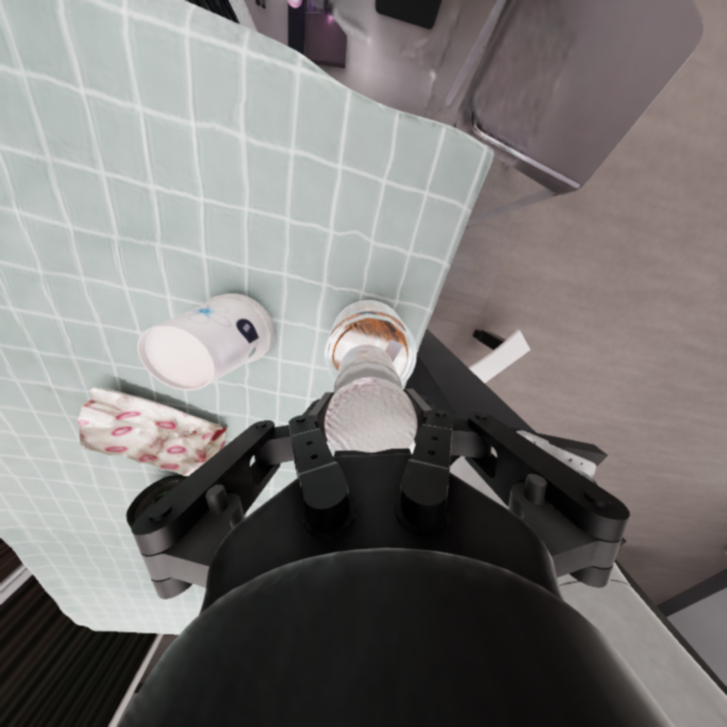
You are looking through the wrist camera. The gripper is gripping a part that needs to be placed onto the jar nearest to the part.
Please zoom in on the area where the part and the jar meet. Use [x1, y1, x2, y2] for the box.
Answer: [300, 320, 460, 480]
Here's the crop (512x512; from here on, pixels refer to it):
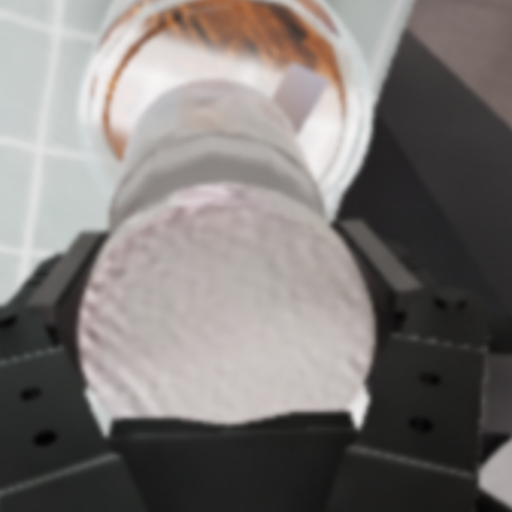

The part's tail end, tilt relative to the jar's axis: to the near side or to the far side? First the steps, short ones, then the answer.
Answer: If it were straight, the part would be seen about 40° from end-on
It's seen about 31° from end-on
Its tail end leans 40 - 31 = 9° to the near side, so its leading end points to the far side
Answer: Near side

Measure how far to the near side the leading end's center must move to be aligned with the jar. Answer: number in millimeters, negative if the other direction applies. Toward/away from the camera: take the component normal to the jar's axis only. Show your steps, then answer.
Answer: Leading end at (224, 312), jar at (218, 252)
Gap along the axis ≈ 16.1 mm
Pushed straight on, it lands at (220, 264)
Its miss has a component of 11.8 px to the far side
Scale that way ≈ 3.82 px/mm
Offset = 11.8 / 3.82 = 3.1 mm
Answer: 3.1
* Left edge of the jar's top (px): (106, 260)
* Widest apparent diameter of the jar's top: 222 px
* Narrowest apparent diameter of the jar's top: 185 px
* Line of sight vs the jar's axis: 35°
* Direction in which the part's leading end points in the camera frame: [0.00, -0.29, 0.96]
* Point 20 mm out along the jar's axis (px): (222, 312)
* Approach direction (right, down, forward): [-0.02, -0.42, 0.91]
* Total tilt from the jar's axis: 8°
